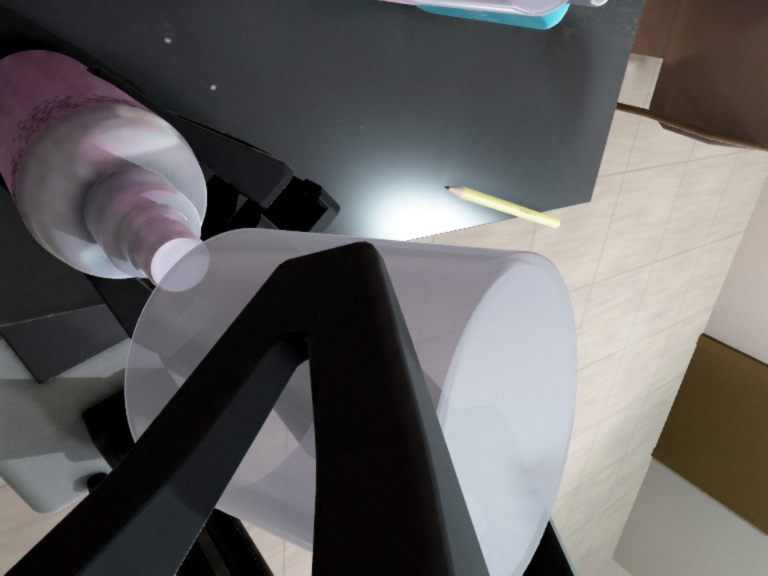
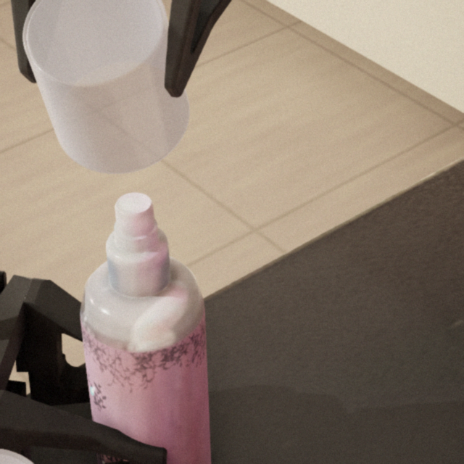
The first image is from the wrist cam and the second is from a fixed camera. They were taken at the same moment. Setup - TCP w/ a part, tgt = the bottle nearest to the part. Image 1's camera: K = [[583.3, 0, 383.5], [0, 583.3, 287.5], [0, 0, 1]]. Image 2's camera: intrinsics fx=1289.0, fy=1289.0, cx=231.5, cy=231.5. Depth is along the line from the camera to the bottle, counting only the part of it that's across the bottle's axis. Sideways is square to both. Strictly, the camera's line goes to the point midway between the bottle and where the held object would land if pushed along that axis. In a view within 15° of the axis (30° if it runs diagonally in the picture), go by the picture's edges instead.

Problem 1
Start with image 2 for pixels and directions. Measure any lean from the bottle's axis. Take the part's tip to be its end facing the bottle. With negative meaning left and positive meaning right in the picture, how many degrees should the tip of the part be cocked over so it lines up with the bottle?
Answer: -7°
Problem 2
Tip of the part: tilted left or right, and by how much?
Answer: Right by 7°
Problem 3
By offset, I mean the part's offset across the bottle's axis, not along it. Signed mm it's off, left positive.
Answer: 1.2 mm
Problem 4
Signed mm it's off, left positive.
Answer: 1.2 mm
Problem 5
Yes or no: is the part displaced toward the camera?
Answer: No
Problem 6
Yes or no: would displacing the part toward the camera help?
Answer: Yes
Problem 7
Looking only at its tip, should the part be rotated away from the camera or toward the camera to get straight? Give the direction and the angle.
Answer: Toward the camera, 22°
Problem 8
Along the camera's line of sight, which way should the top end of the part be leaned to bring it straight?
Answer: Away from the camera
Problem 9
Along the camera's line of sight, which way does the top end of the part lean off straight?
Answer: Toward the camera
